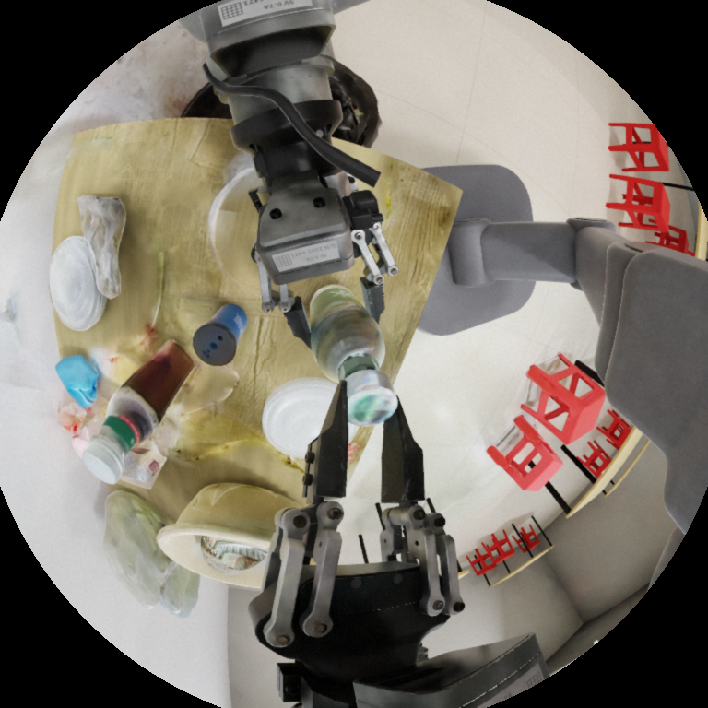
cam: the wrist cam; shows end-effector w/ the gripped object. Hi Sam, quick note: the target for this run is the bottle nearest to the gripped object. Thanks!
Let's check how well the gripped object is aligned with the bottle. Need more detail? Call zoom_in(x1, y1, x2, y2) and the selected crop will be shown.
zoom_in(330, 340, 430, 440)
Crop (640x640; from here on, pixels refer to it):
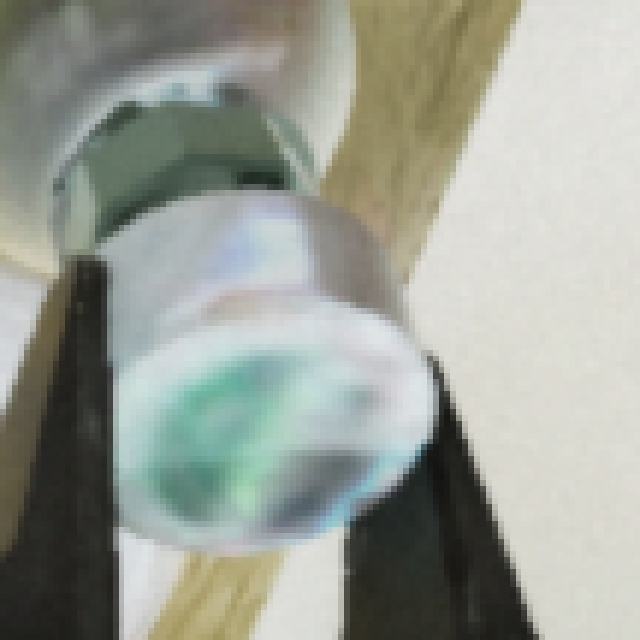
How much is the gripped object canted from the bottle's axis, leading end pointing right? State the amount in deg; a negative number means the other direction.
7
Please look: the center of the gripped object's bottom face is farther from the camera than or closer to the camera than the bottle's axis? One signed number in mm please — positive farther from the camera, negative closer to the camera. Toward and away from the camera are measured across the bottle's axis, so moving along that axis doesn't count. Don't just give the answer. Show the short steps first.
Leading end at (230, 320), bottle at (211, 268)
Gap along the axis ≈ 13.1 mm
Pushed straight on, it lands at (199, 242)
Its miss has a component of 28.0 px closer to the camera
Scale that way ≈ 8.94 px/mm
Offset = 28.0 / 8.94 = 3.1 mm
Final answer: -3.1
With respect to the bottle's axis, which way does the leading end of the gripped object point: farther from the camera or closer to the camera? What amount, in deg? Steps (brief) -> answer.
Leading end at (230, 320)
10 mm back along its center line: (247, 405)
If it were straight, that would be at (256, 388)
The difference has a component of 14.3 px farther from the camera
At about 9.54 px/mm, that's 14.3 / 9.54 = 1.5 mm
Its back end leans asin(1.5 / 10) = 9° that way, so its leading end points closer to the camera
Final answer: closer, 9 degrees
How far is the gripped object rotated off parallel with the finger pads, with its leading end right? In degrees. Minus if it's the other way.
0
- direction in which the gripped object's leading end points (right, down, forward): [-0.11, -0.59, 0.80]
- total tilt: 11 degrees
